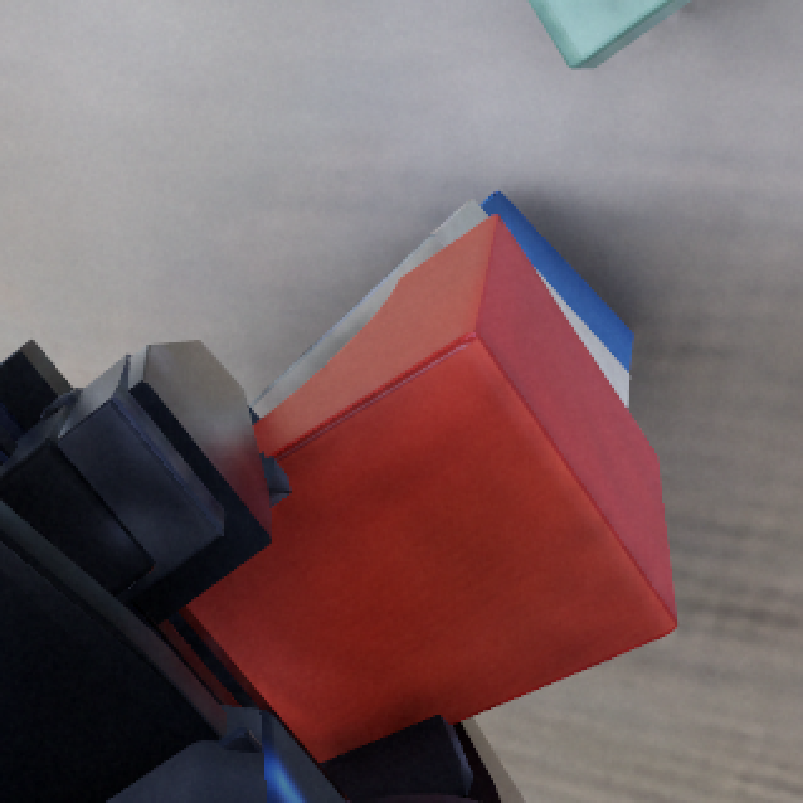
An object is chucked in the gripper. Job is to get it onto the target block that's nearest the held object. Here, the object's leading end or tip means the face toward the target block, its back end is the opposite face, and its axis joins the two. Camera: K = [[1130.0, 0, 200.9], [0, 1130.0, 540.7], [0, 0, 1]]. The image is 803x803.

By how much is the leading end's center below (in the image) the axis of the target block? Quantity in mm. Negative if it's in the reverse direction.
-6.1
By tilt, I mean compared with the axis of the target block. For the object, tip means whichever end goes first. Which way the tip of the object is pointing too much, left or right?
It points too much to the left.
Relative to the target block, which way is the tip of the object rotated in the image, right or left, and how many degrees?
Left, 5 degrees
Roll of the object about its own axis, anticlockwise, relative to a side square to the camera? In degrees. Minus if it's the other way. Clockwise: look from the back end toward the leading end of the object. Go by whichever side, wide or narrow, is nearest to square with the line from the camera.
-35
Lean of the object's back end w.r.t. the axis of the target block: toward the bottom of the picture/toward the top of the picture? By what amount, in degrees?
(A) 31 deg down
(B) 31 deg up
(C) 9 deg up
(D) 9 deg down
D
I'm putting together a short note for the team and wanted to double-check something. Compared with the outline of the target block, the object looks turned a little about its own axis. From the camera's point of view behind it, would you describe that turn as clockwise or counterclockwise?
Clockwise
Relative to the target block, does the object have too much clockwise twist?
Yes.
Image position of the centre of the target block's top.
(319, 516)
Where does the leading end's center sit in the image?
(328, 486)
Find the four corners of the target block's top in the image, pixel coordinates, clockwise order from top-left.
(72, 567), (432, 227), (632, 450), (232, 739)
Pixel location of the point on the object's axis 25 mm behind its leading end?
(277, 620)
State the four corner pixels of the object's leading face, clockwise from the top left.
(51, 511), (496, 209), (665, 455), (206, 685)
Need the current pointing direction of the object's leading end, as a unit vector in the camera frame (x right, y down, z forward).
[0.27, -0.52, 0.81]
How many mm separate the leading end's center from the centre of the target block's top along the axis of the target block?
5.9 mm
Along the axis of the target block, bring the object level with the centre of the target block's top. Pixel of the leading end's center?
(341, 468)
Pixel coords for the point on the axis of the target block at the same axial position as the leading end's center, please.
(305, 534)
